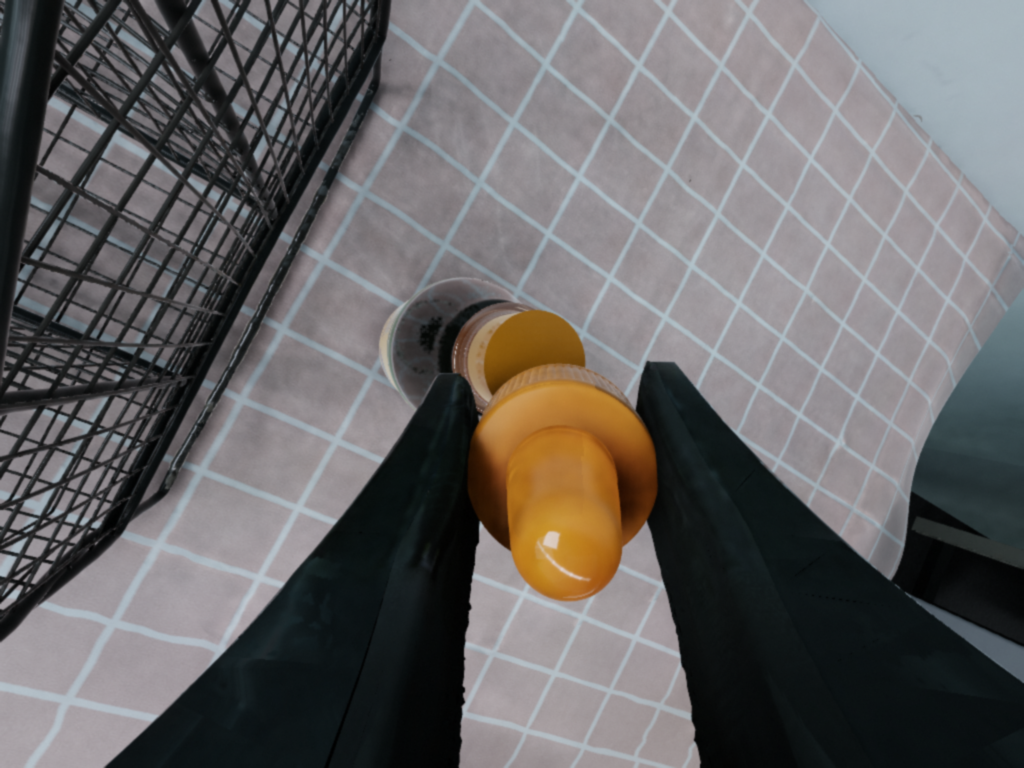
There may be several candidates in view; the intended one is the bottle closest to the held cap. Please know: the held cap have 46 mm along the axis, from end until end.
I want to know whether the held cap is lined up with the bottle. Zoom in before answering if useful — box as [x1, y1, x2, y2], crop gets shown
[290, 150, 840, 700]
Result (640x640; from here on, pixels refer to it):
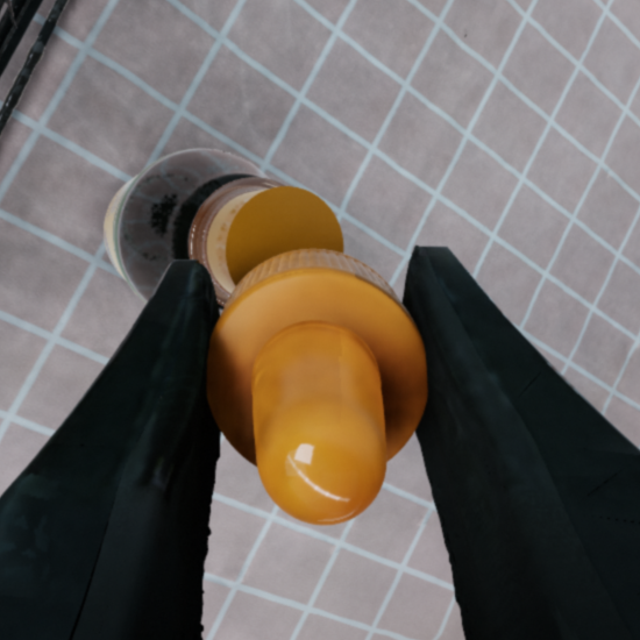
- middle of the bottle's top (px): (286, 250)
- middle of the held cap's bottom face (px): (312, 343)
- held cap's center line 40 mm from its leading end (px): (318, 452)
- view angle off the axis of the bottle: 22 degrees
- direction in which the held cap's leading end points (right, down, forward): [0.09, -0.12, 0.99]
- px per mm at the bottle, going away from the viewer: 4.7
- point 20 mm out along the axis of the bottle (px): (332, 257)
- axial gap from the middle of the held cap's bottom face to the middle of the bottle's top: 19 mm
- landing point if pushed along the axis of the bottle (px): (273, 322)

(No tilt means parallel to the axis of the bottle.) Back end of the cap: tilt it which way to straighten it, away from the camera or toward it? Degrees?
Away from the camera, 22°

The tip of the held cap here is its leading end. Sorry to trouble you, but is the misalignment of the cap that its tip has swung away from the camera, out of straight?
Yes

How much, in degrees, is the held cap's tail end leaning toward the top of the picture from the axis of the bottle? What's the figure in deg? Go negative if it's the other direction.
-9

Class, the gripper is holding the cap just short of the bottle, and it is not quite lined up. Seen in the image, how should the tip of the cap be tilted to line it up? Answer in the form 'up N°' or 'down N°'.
down 9°
